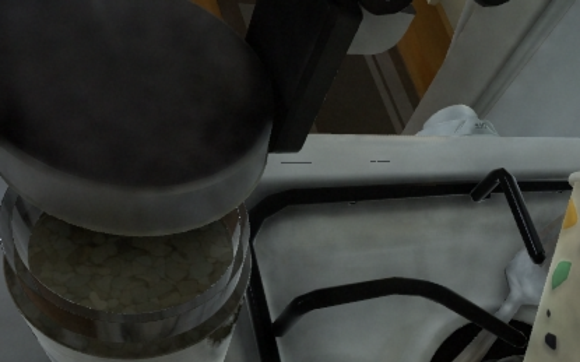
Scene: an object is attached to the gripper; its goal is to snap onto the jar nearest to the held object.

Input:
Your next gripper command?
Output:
Shift the object 1.7 mm left and 17.2 mm toward the camera. Then push it straight on.
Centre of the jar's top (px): [135, 220]
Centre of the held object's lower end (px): [139, 128]
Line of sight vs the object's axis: 38 degrees
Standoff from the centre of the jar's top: 3.8 mm
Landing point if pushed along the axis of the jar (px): [139, 141]
